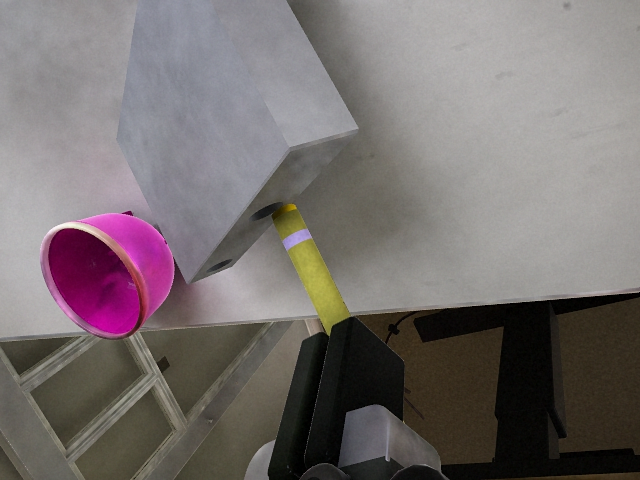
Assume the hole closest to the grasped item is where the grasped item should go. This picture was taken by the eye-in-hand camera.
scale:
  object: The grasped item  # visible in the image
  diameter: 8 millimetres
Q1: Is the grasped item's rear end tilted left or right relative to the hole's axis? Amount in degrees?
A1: left, 1.6 degrees

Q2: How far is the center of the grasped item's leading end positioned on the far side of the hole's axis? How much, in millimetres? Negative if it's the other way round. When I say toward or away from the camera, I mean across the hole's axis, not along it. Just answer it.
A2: 5
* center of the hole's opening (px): (265, 211)
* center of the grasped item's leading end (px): (282, 209)
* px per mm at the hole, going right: 3.7
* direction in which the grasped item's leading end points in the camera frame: [-0.44, -0.88, 0.15]
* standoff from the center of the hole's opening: 1 mm
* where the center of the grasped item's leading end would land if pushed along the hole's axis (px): (281, 208)
